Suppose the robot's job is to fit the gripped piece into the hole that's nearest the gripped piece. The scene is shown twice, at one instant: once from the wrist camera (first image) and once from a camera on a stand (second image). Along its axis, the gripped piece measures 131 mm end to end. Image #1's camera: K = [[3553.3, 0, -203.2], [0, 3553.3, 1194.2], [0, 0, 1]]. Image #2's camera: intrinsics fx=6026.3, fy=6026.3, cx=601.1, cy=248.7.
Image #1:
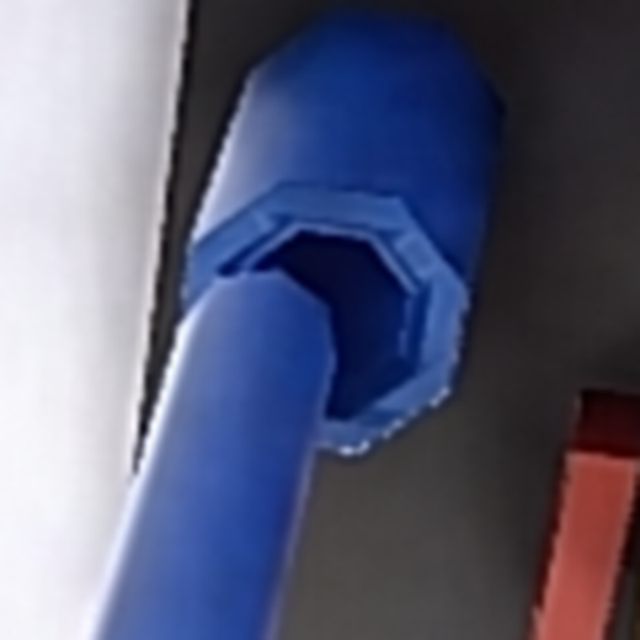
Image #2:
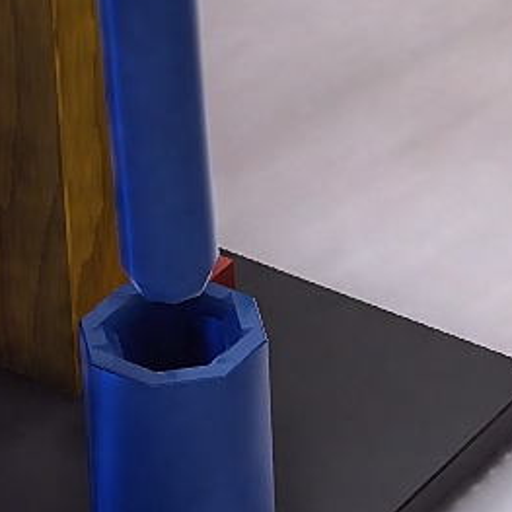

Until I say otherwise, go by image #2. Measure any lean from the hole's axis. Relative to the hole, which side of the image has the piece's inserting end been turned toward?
Right

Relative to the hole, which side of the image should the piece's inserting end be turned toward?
Left

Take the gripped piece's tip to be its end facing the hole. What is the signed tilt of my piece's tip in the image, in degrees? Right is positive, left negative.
2°

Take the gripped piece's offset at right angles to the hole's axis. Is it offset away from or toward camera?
Toward
